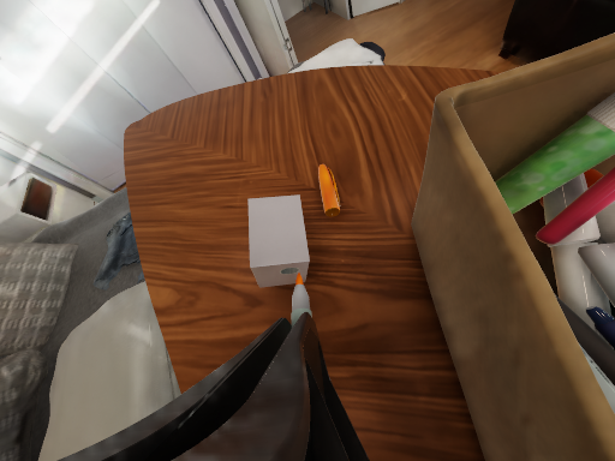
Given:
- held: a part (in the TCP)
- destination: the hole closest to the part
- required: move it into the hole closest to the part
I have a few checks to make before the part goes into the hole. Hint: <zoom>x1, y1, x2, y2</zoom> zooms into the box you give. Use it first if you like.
<zoom>230, 230, 360, 360</zoom>
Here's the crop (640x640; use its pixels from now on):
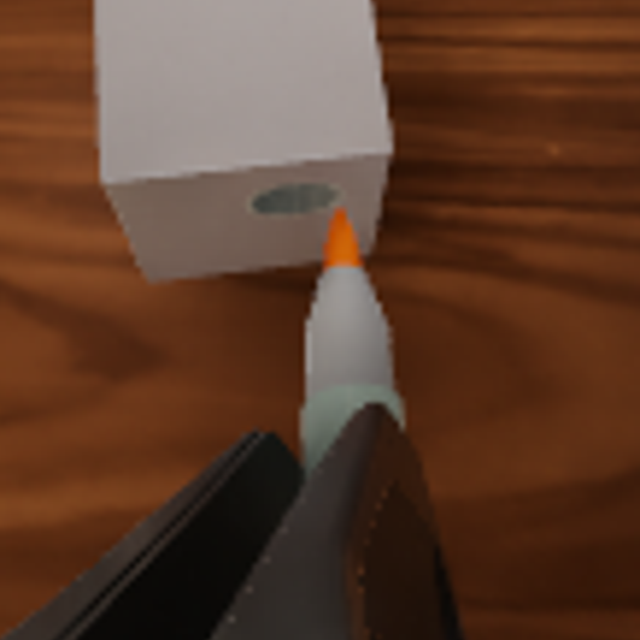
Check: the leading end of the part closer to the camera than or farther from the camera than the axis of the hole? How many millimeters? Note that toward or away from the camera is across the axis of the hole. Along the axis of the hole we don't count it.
Can't tell exactly from this view: probably between 11 mm closer and 0 mm. I'd look again from closer, or from another side.
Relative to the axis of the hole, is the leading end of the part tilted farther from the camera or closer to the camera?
farther
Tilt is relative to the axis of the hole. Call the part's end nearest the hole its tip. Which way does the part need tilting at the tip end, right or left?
Left
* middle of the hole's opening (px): [294, 199]
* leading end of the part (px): [339, 207]
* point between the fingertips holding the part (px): [327, 441]
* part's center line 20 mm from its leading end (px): [347, 358]
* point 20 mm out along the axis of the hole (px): [311, 355]
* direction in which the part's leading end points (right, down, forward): [-0.07, -0.77, 0.64]
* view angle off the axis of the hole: 72 degrees
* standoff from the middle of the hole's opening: 3 mm
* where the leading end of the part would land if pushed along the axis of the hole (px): [336, 185]
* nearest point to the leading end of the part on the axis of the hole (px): [297, 221]
